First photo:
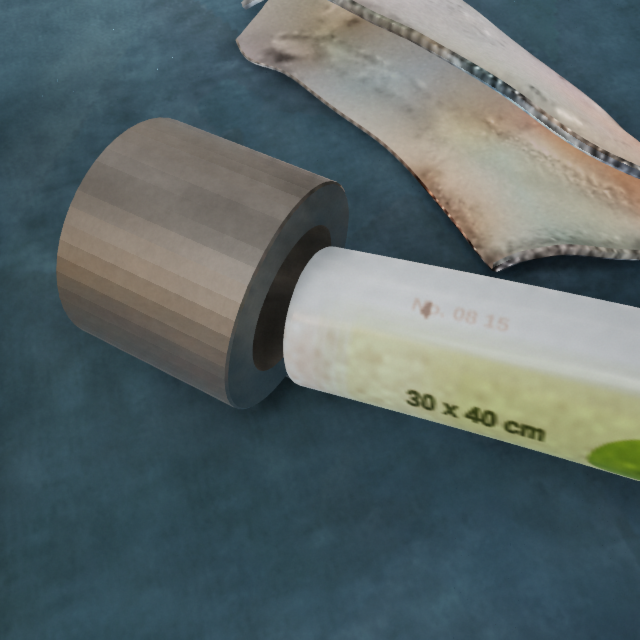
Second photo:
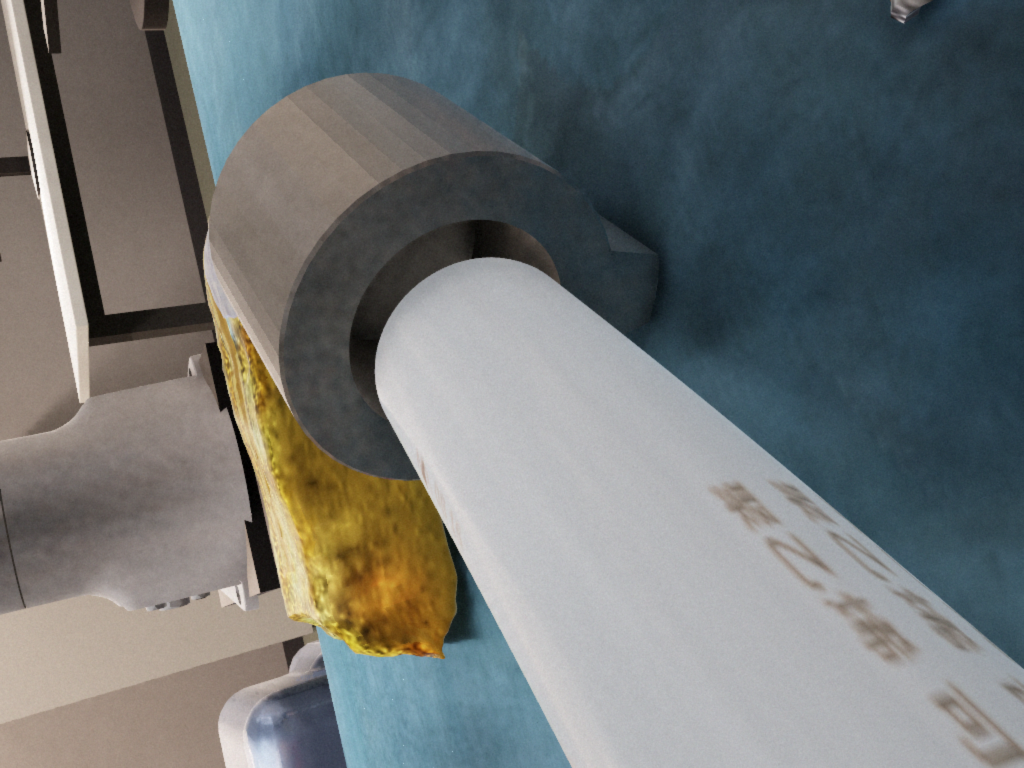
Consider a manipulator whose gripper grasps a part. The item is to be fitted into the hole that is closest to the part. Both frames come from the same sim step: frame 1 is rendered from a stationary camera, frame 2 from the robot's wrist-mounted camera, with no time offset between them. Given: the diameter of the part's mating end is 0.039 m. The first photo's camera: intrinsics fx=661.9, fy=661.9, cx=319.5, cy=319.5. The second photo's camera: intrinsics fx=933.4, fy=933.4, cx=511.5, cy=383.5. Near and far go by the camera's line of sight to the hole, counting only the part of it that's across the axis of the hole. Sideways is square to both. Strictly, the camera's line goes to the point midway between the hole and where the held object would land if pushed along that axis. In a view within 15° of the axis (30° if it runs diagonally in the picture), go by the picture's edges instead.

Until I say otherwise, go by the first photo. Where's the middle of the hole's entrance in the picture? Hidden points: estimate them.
x=294, y=299
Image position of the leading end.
x=311, y=314
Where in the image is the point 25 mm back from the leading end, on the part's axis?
x=399, y=336
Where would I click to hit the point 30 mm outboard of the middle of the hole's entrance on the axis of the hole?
x=393, y=343
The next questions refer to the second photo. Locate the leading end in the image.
x=477, y=357
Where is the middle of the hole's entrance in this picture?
x=460, y=331
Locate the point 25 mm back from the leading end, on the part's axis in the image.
x=527, y=418
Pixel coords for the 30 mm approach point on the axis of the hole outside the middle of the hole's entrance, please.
x=540, y=417
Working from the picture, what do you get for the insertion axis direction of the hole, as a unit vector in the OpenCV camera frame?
[-0.46, -0.50, 0.73]
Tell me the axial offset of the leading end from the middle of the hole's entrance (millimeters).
6.4 mm
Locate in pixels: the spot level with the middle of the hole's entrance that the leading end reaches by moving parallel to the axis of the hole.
x=462, y=340
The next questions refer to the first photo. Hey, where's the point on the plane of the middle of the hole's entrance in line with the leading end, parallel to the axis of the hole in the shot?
x=290, y=305
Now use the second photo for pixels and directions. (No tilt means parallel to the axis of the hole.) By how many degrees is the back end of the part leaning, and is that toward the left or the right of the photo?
2°, toward the left.
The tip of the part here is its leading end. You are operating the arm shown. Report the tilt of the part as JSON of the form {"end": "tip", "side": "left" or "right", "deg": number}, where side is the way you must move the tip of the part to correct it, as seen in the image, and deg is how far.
{"end": "tip", "side": "left", "deg": 2}
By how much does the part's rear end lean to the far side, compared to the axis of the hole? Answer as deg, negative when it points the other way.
-11
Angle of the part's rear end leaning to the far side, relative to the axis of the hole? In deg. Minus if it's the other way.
-11
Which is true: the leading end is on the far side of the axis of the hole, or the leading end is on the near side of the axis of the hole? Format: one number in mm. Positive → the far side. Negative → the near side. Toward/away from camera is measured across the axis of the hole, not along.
1.8
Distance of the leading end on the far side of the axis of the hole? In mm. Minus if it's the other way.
1.8
